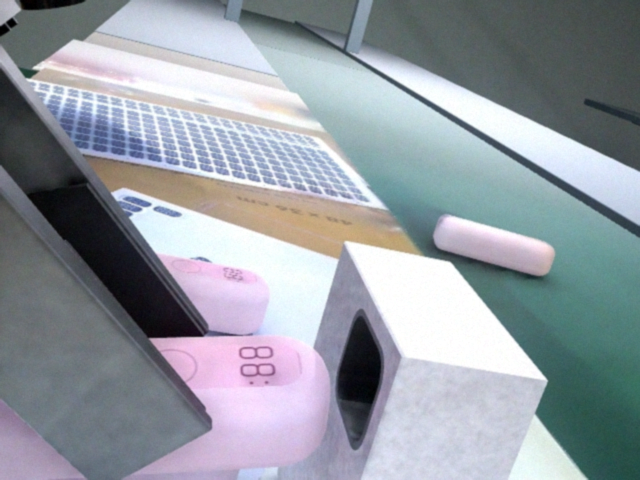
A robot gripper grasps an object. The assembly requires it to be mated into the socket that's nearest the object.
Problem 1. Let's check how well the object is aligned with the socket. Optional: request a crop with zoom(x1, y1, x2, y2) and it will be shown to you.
zoom(170, 220, 430, 480)
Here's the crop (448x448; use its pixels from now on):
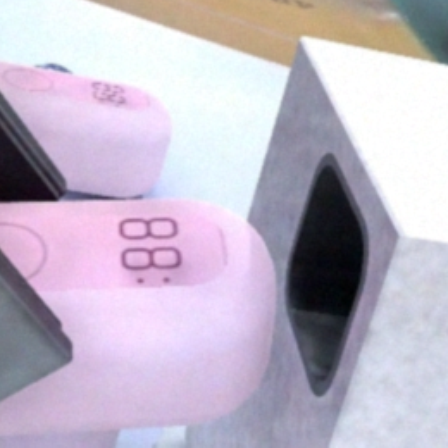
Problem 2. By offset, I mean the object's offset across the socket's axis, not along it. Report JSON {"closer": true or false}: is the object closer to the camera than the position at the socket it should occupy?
{"closer": false}
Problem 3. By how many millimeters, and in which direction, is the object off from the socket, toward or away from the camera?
4 mm away from the camera
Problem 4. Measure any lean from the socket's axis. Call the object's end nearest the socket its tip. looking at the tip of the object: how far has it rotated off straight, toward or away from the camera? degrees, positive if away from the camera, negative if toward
-6.1°
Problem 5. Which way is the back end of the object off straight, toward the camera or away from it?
Away from the camera, by 6.1°.
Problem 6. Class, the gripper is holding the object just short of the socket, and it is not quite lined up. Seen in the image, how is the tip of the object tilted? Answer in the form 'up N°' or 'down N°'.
up 10.6°
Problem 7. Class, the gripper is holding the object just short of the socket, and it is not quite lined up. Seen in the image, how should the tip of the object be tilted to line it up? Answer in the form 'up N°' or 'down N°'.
down 10.6°
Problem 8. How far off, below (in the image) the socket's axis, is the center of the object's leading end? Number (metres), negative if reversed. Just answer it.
0.006
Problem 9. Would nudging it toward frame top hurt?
No
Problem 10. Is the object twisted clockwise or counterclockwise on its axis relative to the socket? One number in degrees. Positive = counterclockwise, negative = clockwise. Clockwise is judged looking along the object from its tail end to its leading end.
-12.9
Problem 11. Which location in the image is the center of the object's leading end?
(271,305)
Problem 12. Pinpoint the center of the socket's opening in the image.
(323,269)
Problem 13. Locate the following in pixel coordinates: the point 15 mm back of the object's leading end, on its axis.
(171,309)
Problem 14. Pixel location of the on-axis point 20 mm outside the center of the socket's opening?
(192,248)
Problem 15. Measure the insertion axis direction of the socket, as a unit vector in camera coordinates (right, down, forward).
[0.95, 0.19, 0.23]
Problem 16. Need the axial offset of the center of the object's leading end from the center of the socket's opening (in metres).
0.006
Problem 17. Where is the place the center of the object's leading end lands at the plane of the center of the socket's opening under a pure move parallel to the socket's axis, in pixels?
(308,310)
